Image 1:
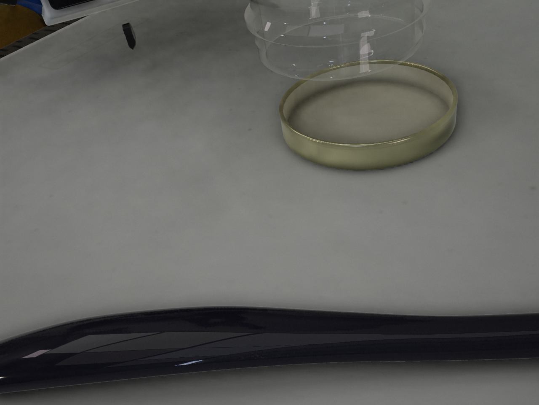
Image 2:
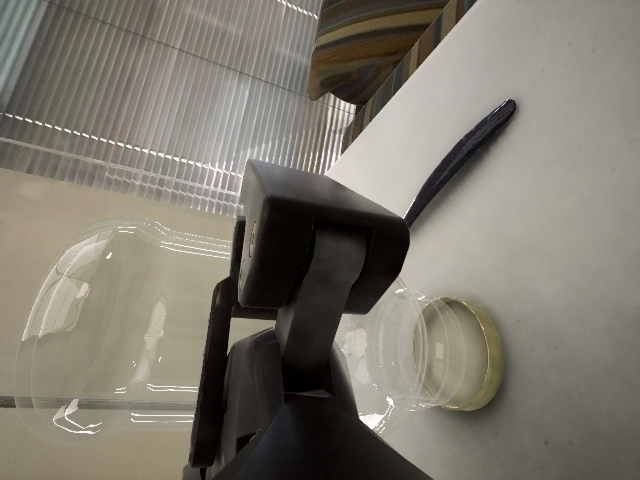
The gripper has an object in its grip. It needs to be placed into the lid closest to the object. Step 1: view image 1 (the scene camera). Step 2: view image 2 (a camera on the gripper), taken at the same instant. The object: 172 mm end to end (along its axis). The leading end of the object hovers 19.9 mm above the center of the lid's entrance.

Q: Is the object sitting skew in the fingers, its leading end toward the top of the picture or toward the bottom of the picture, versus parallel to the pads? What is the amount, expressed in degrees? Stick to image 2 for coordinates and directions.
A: Down, 1°
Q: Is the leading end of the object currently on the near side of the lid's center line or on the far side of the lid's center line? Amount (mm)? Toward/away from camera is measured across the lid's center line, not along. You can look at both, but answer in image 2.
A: Near side, 9.2 mm
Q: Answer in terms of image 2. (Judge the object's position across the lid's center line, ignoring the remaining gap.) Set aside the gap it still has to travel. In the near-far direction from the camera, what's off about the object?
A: It's too near the camera.
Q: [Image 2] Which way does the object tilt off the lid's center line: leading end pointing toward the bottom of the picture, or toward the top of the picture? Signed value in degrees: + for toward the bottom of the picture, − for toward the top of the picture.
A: -1
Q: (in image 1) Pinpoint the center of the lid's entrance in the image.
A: [365, 97]
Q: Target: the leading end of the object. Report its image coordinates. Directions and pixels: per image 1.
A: [339, 45]
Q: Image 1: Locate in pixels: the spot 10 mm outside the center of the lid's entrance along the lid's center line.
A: [364, 72]
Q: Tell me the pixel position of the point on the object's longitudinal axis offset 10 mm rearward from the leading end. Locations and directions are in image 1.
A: [337, 17]
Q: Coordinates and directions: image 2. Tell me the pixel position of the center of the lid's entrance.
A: [444, 349]
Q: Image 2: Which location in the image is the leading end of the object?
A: [427, 347]
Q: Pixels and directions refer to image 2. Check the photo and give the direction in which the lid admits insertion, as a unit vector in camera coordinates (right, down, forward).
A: [0.94, 0.20, 0.29]
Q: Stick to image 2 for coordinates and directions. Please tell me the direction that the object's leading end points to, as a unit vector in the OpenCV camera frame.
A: [0.94, 0.19, 0.29]
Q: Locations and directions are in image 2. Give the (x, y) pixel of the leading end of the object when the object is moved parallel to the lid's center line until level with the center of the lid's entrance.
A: [455, 350]
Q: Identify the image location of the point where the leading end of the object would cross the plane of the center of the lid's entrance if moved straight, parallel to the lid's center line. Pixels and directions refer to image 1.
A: [342, 94]
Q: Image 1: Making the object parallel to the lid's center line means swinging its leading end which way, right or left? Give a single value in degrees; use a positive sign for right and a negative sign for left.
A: 0
